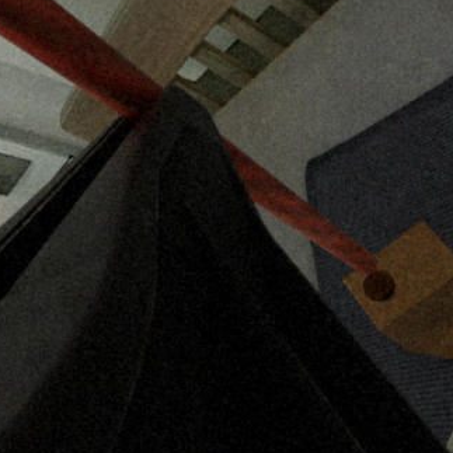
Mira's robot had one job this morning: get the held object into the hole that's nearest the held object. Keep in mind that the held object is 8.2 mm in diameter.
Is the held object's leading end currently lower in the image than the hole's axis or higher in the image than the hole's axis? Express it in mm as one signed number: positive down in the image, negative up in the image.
+2
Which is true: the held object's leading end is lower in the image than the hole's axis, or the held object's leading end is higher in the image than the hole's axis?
Lower
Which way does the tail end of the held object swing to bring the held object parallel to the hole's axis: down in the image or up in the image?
Up
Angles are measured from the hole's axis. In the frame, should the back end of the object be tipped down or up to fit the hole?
up
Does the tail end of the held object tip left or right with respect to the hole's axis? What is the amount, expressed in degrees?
Right, 1 degree
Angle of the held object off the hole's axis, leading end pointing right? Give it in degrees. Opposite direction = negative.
-1
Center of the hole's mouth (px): [378, 285]
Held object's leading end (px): [366, 263]
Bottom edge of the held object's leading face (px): [368, 274]
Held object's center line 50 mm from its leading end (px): [324, 233]
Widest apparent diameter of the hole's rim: 32 px
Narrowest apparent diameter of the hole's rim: 31 px
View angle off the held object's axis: 18 degrees
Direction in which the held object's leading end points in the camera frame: [0.53, 0.35, 0.78]
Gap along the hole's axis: 37 mm
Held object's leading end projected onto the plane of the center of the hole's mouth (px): [392, 288]
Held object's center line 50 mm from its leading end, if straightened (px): [319, 219]
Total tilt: 6 degrees
